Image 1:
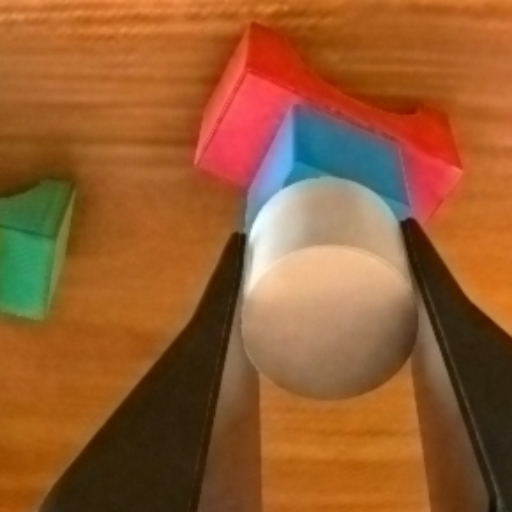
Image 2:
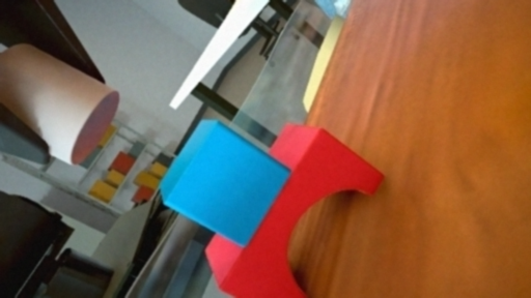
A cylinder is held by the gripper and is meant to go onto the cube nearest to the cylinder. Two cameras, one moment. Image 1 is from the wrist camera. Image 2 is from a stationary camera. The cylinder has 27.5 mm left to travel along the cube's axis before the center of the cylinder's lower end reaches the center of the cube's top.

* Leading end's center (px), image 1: (325, 247)
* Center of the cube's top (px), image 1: (326, 235)
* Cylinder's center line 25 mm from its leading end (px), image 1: (329, 312)
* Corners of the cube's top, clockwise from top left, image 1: (295, 159), (415, 208), (354, 304), (240, 263)
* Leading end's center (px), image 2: (97, 128)
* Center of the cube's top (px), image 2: (185, 155)
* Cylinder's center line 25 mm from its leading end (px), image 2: (23, 90)
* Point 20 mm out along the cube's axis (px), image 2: (129, 121)
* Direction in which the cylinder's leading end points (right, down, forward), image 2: [0.86, 0.47, 0.19]
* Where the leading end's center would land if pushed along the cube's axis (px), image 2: (168, 169)
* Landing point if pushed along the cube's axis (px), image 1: (322, 172)

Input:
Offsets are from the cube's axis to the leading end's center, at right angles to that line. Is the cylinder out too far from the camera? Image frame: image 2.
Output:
Yes

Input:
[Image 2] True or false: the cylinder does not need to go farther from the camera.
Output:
True

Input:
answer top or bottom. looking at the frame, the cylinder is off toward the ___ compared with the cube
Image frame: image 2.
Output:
bottom

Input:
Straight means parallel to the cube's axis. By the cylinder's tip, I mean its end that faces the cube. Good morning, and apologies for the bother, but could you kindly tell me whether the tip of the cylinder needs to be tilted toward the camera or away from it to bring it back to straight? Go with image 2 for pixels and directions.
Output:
Away

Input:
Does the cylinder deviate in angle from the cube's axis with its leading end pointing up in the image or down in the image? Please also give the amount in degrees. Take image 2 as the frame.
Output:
Up, 4 degrees

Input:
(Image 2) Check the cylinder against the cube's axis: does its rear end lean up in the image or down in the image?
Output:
Down

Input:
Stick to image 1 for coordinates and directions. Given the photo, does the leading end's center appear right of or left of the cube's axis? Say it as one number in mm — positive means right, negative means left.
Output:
-0.3
